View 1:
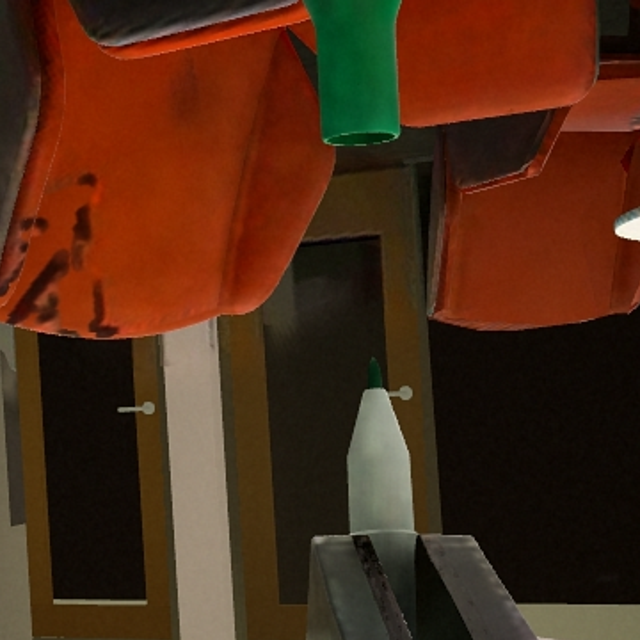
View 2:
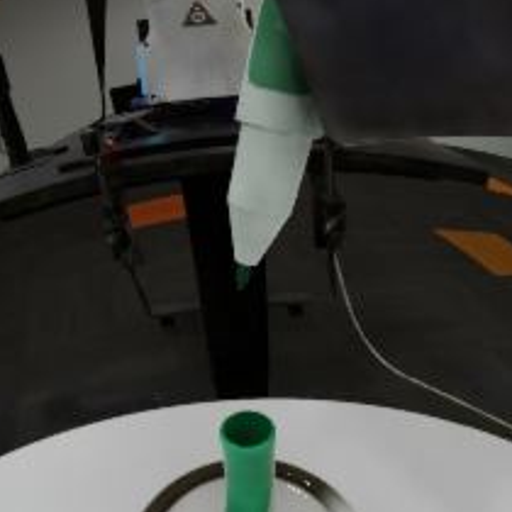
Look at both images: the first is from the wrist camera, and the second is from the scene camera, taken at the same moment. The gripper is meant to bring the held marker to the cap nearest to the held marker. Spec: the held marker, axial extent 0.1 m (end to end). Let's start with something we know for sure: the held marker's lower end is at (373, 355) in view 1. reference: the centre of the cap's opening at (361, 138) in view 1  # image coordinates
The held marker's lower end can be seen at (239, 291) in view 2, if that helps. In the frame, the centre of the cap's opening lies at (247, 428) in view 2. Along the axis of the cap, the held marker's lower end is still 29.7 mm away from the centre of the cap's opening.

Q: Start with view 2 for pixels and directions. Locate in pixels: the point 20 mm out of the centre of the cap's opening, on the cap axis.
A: (242, 343)

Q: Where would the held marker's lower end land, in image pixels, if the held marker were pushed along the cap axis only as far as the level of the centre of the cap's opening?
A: (248, 429)

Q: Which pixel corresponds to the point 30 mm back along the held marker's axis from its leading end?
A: (287, 90)

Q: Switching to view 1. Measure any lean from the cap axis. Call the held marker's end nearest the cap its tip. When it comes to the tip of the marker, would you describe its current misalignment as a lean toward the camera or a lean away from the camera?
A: Away

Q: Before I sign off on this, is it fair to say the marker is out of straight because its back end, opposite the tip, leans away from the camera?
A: No

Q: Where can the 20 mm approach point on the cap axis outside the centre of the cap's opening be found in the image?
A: (368, 284)

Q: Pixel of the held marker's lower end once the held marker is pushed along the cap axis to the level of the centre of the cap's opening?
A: (361, 138)

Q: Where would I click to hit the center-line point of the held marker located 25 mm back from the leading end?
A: (382, 537)

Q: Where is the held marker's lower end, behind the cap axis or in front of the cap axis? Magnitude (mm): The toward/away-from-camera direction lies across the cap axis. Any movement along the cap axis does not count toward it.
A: In front, 0.1 mm
